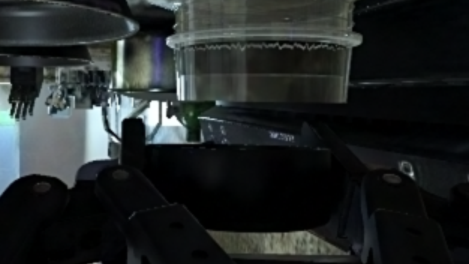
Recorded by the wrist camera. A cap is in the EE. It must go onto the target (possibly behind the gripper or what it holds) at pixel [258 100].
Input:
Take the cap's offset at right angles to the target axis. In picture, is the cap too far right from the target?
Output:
No
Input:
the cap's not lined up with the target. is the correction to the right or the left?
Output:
to the right
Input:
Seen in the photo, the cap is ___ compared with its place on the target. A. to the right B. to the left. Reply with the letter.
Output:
B
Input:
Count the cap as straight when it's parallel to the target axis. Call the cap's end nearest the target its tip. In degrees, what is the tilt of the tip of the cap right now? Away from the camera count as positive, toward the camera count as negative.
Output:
+4.2°
